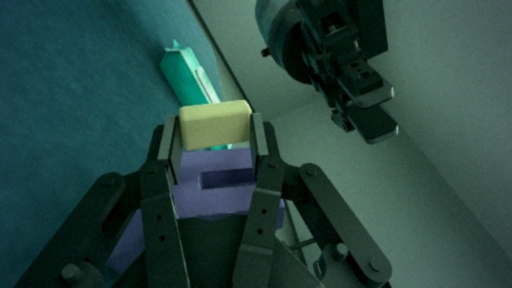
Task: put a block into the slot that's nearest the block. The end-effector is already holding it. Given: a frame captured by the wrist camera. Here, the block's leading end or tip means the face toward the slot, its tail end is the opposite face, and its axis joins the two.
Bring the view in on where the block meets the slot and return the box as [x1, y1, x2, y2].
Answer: [160, 80, 310, 230]
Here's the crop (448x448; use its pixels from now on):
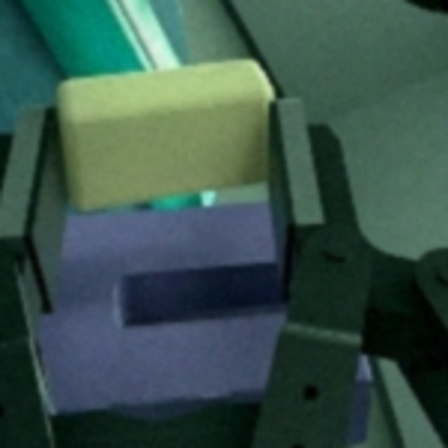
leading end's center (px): x=169, y=182
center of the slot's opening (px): x=211, y=292
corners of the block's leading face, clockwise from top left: x=67, y=178, x=253, y=151, x=271, y=185, x=73, y=217
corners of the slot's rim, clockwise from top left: x=115, y=275, x=301, y=259, x=312, y=310, x=111, y=328
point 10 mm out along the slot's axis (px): x=208, y=260
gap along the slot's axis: 28.4 mm
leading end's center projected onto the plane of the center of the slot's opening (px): x=179, y=277
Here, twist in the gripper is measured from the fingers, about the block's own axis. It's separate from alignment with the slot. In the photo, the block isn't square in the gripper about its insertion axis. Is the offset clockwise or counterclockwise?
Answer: Counterclockwise
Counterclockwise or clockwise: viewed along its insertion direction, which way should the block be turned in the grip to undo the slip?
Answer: It should be turned clockwise in the grip.
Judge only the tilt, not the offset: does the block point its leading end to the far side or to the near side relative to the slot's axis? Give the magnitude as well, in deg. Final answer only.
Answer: near side, 2.2°
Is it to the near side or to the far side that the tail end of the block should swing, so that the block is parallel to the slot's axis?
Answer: near side
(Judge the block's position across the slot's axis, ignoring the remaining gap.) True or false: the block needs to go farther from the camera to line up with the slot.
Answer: False
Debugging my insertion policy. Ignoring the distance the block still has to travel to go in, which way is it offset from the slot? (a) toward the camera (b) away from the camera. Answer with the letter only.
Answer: b
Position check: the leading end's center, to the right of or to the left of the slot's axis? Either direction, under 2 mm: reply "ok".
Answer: left
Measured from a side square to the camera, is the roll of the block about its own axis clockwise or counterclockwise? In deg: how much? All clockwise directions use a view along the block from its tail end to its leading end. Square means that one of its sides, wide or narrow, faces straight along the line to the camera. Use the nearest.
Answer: counterclockwise, 7.6°
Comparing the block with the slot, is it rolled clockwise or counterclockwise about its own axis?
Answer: counterclockwise
